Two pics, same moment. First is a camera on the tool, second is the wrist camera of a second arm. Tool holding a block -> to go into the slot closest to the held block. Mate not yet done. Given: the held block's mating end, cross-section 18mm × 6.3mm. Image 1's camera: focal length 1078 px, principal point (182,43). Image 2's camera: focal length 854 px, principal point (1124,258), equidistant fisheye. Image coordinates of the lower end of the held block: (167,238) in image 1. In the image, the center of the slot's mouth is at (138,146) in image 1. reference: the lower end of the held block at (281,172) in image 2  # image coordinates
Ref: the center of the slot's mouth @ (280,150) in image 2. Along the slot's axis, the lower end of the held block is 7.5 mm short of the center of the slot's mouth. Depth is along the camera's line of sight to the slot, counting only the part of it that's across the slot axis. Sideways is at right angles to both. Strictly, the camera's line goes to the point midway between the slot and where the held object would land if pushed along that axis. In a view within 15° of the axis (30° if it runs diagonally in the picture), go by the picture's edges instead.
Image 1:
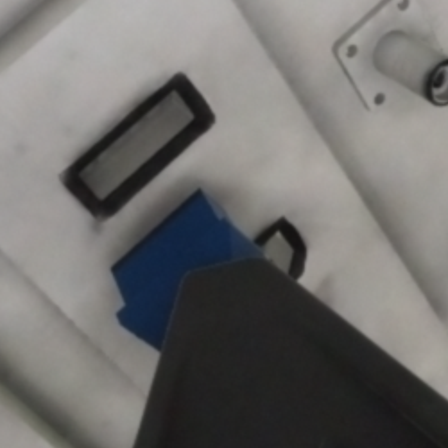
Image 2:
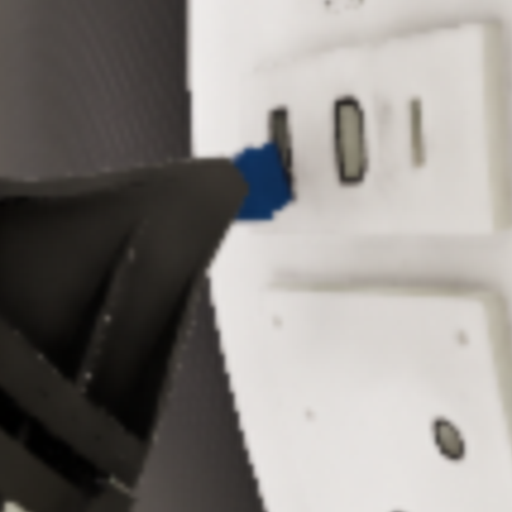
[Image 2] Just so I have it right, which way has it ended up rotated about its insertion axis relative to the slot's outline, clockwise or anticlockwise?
Anticlockwise

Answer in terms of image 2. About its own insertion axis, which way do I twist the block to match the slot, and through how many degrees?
Clockwise, through 8.5 degrees.

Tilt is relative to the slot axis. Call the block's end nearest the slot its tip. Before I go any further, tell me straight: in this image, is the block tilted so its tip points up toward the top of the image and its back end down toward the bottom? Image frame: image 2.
Yes

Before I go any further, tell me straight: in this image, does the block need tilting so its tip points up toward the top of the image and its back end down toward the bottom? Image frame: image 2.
No

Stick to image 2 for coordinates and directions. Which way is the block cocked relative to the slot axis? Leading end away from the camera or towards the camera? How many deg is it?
Towards, 1.1°

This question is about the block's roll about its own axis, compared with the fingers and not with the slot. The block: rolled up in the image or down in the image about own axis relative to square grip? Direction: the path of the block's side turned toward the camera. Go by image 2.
Up

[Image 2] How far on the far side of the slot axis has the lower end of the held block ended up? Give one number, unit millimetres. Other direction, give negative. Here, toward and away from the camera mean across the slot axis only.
-10.5
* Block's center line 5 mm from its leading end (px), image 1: (177,259)
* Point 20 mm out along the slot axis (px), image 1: (202,208)
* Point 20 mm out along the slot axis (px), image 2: (229,159)
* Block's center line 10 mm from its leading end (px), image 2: (256,184)
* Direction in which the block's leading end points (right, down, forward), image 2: [0.00, -0.39, 0.92]
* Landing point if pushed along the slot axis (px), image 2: (300,168)
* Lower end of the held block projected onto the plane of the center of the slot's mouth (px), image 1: (145,215)
